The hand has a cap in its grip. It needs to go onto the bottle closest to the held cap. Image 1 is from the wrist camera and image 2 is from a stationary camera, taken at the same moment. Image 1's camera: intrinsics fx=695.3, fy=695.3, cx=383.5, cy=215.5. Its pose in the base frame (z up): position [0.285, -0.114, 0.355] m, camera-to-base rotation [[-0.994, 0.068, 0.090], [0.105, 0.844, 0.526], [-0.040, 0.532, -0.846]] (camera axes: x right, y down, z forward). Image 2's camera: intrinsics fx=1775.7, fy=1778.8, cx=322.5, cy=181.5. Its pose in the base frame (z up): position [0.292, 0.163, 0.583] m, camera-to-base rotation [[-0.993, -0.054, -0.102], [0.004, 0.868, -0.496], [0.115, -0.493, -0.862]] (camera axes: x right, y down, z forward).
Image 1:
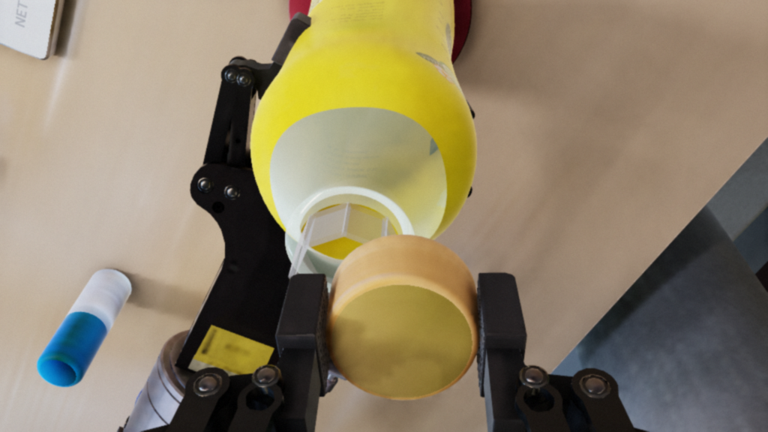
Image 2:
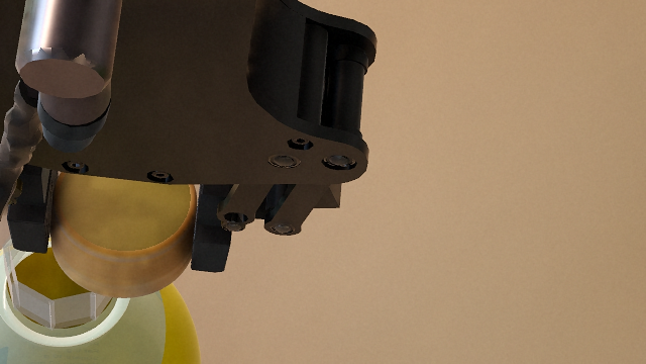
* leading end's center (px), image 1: (403, 296)
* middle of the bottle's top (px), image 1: (345, 278)
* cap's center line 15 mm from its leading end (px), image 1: (401, 339)
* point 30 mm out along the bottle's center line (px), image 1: (331, 373)
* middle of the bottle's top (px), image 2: (61, 253)
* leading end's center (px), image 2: (123, 237)
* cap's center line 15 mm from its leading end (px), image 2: (125, 199)
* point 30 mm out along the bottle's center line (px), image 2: (59, 186)
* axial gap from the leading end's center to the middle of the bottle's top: 8 mm
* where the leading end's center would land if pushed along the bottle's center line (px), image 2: (122, 254)
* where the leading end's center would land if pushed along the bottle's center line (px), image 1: (403, 273)
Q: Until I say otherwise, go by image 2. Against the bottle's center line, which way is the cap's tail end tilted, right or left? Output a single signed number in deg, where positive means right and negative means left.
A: 1
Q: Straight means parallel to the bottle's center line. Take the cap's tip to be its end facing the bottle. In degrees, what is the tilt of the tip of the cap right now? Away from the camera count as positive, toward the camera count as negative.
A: -5°
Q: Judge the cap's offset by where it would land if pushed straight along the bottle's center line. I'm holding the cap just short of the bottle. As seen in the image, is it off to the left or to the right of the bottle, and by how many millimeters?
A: To the right, 13 mm
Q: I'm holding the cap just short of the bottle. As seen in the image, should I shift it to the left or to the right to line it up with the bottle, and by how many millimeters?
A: To the left, 13 mm
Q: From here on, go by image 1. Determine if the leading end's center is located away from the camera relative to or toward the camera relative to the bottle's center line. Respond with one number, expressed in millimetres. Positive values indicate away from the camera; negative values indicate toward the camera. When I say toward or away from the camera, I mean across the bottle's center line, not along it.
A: -3
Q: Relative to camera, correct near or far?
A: Far
